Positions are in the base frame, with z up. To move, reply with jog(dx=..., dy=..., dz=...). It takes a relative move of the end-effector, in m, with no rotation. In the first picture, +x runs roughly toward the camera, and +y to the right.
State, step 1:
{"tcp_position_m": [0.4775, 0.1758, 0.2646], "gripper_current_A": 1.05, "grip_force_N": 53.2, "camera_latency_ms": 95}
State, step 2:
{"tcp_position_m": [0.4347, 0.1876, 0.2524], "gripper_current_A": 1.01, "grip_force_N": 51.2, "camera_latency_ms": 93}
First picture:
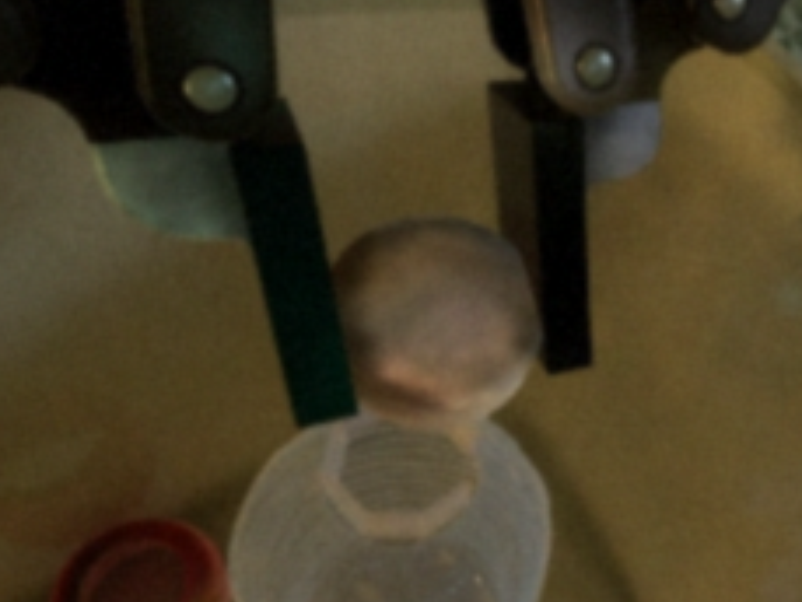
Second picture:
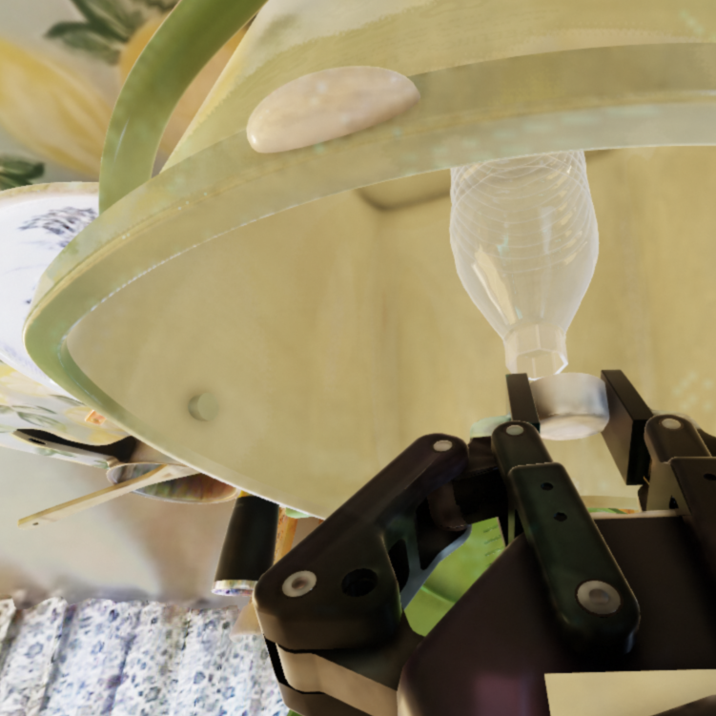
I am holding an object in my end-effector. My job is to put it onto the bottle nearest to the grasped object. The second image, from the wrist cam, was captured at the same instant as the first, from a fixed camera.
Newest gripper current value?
1.01 A
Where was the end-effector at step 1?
[0.4775, 0.1758, 0.2646]
